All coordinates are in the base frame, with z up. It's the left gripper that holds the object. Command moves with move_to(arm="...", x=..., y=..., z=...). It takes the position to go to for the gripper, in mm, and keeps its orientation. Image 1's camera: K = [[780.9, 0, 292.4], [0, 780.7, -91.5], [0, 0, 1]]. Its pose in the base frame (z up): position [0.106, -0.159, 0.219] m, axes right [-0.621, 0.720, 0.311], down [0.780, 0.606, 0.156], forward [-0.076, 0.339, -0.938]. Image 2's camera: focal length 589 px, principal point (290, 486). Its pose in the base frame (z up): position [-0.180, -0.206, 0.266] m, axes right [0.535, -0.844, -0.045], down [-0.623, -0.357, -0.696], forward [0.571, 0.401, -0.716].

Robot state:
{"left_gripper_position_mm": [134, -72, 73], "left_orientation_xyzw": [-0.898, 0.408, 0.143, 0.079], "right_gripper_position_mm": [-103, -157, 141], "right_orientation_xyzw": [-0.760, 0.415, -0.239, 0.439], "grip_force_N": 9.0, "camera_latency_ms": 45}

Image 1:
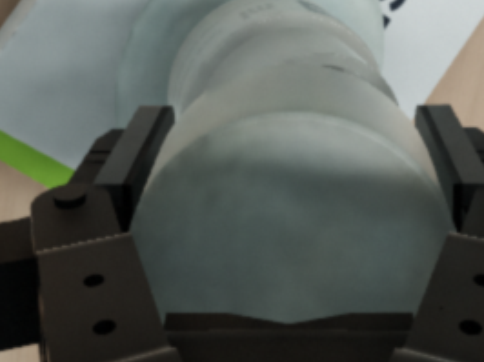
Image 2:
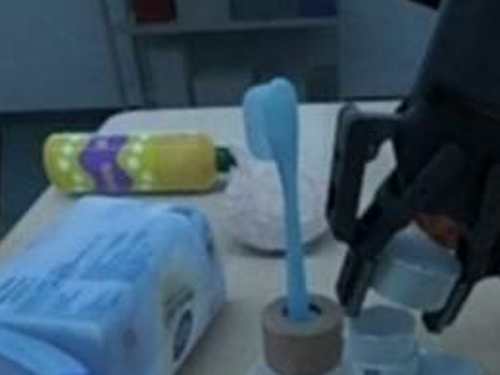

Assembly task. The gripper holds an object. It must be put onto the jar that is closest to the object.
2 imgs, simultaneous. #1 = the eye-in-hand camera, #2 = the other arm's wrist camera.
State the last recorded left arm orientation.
[-0.898, 0.408, 0.143, 0.079]

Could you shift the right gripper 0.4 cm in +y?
move_to(arm="right", x=-103, y=-153, z=141)
